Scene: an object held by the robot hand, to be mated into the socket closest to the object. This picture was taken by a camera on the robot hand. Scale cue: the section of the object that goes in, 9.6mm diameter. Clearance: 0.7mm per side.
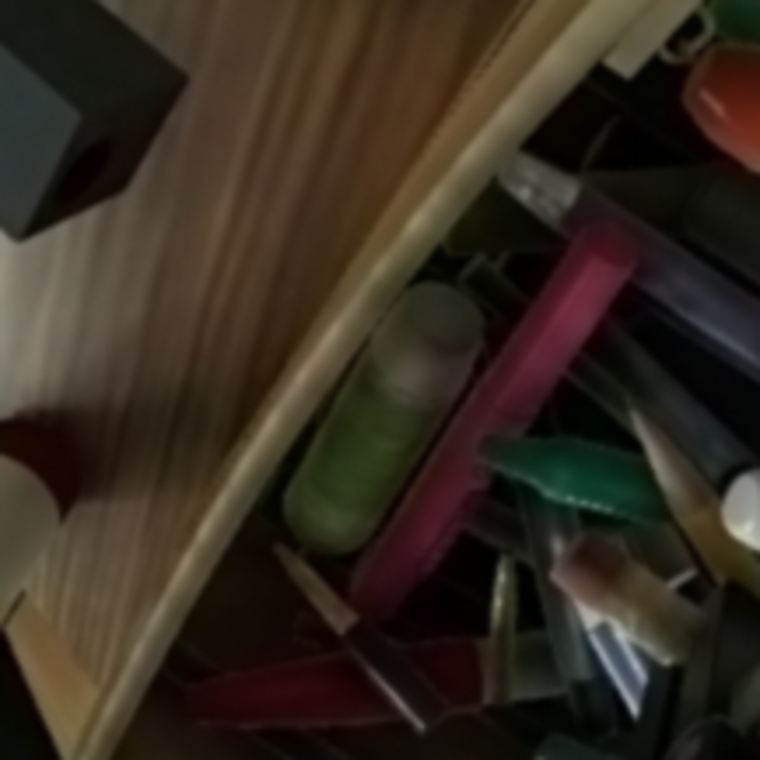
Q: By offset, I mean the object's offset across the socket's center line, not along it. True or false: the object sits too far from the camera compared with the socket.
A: True
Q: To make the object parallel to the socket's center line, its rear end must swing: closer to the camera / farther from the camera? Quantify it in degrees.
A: closer, 2°
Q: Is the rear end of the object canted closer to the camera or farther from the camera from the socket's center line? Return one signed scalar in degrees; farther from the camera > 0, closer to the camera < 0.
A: 2
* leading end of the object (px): (568, 551)
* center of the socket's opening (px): (83, 173)
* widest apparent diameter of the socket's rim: 80 px
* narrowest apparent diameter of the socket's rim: 26 px
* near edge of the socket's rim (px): (73, 164)
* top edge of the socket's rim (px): (109, 141)
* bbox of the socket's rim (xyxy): [56, 140, 110, 204]
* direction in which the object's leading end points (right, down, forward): [-0.78, -0.62, -0.09]
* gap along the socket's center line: 83.6 mm
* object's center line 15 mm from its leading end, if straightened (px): (652, 615)
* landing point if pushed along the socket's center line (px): (101, 172)
